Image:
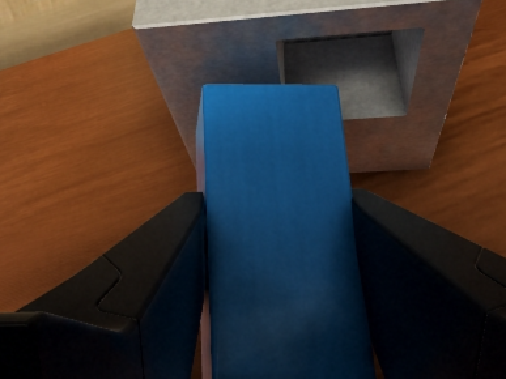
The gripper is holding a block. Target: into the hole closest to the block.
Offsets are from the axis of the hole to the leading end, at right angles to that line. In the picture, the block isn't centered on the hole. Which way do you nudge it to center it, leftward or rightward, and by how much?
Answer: Rightward, 19.8 mm
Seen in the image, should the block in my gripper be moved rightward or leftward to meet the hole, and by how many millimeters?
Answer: Rightward, 19.8 mm
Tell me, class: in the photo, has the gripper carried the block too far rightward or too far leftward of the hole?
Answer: It has carried it too far leftward.
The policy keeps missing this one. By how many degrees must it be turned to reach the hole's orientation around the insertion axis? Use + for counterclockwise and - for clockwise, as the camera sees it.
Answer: 15°
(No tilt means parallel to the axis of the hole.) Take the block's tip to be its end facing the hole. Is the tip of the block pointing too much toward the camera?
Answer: Yes
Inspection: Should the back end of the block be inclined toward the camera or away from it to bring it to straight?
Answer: The back end should be inclined 13° toward the camera.
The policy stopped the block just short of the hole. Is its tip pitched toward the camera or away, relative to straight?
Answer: Its tip is pitched toward the camera.
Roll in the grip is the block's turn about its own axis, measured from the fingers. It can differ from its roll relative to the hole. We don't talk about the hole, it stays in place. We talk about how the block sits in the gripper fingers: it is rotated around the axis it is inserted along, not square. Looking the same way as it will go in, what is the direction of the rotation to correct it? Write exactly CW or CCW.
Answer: CCW
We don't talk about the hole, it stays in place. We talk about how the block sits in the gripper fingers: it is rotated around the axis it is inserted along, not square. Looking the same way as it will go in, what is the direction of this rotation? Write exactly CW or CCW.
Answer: CW
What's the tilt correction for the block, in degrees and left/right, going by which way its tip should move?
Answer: 2° right
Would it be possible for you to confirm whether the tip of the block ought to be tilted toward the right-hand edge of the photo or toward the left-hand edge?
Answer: It ought to be tilted toward the right-hand edge.
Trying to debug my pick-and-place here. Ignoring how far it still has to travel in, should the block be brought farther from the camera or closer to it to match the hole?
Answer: Closer
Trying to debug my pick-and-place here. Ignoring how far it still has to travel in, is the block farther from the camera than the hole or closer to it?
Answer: Farther
